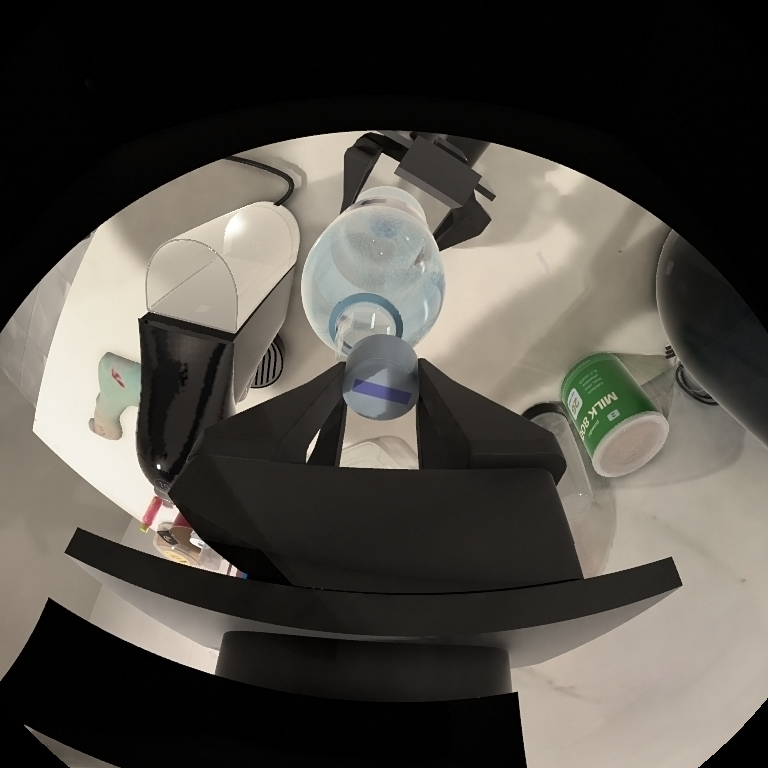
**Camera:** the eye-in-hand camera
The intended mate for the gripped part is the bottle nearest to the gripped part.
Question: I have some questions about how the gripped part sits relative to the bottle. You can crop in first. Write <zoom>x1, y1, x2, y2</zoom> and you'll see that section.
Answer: <zoom>320, 280, 500, 460</zoom>
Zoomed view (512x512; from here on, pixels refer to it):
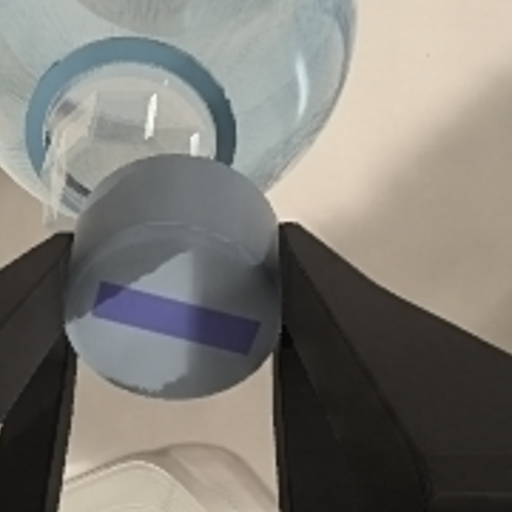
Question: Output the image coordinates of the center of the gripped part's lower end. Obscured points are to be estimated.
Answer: [177, 245]
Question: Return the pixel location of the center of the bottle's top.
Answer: [118, 202]
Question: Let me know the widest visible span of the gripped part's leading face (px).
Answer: 206 px
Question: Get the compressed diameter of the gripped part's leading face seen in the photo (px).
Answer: 173 px
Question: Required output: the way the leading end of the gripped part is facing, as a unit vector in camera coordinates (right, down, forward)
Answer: [0.04, -0.58, 0.81]
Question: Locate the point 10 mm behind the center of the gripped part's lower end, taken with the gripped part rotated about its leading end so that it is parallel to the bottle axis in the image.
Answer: [174, 289]
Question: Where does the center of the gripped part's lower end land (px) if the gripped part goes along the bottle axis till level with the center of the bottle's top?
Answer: [178, 234]
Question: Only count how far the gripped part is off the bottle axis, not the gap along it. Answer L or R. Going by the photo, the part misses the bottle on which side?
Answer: R
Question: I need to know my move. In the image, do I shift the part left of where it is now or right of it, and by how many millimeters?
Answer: Left of it, 8.9 mm
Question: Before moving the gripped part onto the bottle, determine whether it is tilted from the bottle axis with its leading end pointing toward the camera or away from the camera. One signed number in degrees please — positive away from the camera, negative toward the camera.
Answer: 1
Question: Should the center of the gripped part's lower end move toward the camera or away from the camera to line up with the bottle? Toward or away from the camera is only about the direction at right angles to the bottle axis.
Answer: toward
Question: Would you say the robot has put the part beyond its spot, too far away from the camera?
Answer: Yes
